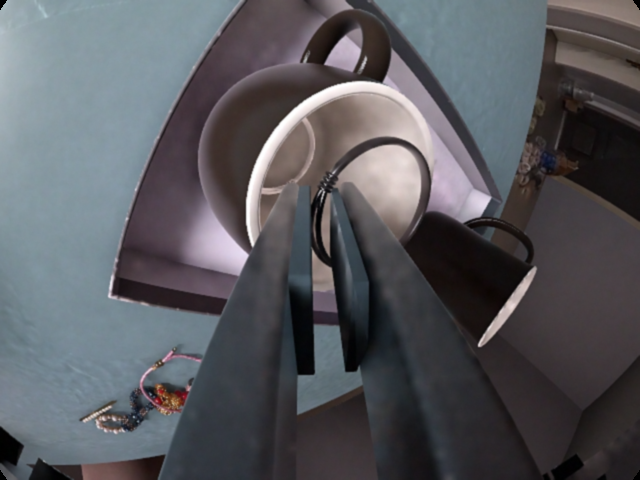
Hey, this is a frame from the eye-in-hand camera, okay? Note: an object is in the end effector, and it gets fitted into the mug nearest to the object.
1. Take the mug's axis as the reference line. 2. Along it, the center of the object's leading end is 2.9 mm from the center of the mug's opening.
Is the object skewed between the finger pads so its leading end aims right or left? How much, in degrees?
Left, 27 degrees
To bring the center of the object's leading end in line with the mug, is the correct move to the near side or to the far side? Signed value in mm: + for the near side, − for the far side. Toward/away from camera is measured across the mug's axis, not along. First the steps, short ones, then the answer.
Leading end at (371, 208), mug at (360, 200)
Gap along the axis ≈ 2.9 mm
Pushed straight in, it lands at (366, 205)
Its miss has a component of 7.0 px to the far side
Scale that way ≈ 2.19 px/mm
Offset = 7.0 / 2.19 = 3.2 mm
So: 3.2
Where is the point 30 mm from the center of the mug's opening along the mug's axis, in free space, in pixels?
(434, 250)
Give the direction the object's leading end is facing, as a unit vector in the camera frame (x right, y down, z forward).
[-0.48, -0.49, 0.72]
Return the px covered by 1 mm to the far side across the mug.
2.2
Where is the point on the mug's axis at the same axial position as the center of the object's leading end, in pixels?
(366, 204)
